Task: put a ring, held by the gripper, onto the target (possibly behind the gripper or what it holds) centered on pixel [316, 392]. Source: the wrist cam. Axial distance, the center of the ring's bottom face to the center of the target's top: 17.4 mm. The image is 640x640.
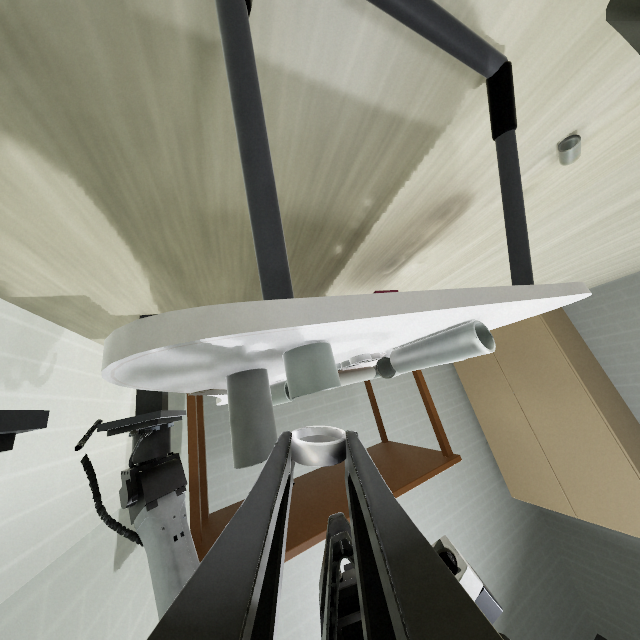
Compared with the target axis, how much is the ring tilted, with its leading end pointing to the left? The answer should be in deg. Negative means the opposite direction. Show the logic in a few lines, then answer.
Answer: Leading end at (318,433)
10 mm back along its center line: (318,458)
If it were straight, that would be at (323,458)
The difference has a component of 5.2 px to the left
At about 2.3 px/mm, that's 5.2 / 2.3 = 2.3 mm
Its tail end leans asin(2.3 / 10) = 13° that way, so its leading end points to the right
So: -13

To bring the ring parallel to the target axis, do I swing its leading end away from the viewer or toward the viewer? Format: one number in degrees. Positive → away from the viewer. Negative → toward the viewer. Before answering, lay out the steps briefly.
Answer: Leading end at (318,433)
10 mm back along its center line: (318,458)
If it were straight, that would be at (323,458)
The difference has a component of 0.8 px away from the viewer
At about 0.7 px/mm, that's 0.8 / 0.7 = 1.1 mm
Its tail end leans asin(1.1 / 10) = 6° that way, so its leading end points toward the viewer
So: 6

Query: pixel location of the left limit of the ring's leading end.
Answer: (289,434)

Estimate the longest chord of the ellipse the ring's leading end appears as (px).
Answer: 58 px

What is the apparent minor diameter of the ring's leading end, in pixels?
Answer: 19 px

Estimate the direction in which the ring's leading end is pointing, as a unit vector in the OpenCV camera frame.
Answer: [0.00, -0.98, 0.22]

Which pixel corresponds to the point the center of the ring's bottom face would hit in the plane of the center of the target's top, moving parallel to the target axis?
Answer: (310,393)
